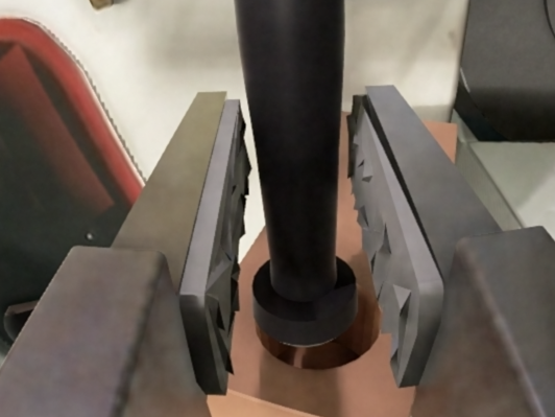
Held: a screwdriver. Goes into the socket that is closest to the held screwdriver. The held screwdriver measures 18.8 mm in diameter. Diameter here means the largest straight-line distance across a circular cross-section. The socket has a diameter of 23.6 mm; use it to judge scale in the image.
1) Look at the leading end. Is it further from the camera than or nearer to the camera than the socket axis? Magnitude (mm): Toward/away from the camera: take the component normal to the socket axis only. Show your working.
Leading end at x=305, y=313, socket at x=318, y=318
Gap along the axis ≈ 2.6 mm
Pushed straight in, it lands at x=305, y=321
Its miss has a component of 2.9 px nearer to the camera
Scale that way ≈ 4.03 px/mm
Offset = 2.9 / 4.03 = 0.7 mm
=> 0.7 mm nearer

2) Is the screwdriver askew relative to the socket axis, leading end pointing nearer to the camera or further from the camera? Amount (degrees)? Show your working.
Leading end at x=305, y=313
50 mm back along its center line: x=291, y=48
If it were straight, that would be at x=296, y=51
The difference has a component of 3.2 px further from the camera
At about 2.54 px/mm, that's 3.2 / 2.54 = 1.3 mm
Its tail end leans asin(1.3 / 50) = 1° that way, so its leading end points nearer to the camera
=> 1° nearer

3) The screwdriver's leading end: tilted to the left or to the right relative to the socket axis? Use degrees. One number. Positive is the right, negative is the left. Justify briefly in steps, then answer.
Leading end at x=305, y=313
50 mm back along its center line: x=291, y=48
If it were straight, that would be at x=296, y=51
The difference has a component of 5.6 px to the left
At about 7.77 px/mm, that's 5.6 / 7.77 = 0.7 mm
Its tail end leans asin(0.7 / 50) = 1° that way, so its leading end points to the right
=> 1
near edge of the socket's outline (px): x=319, y=370
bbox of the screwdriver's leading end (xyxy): [256, 279, 354, 351]
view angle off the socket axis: 39°
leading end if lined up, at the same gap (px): x=318, y=310
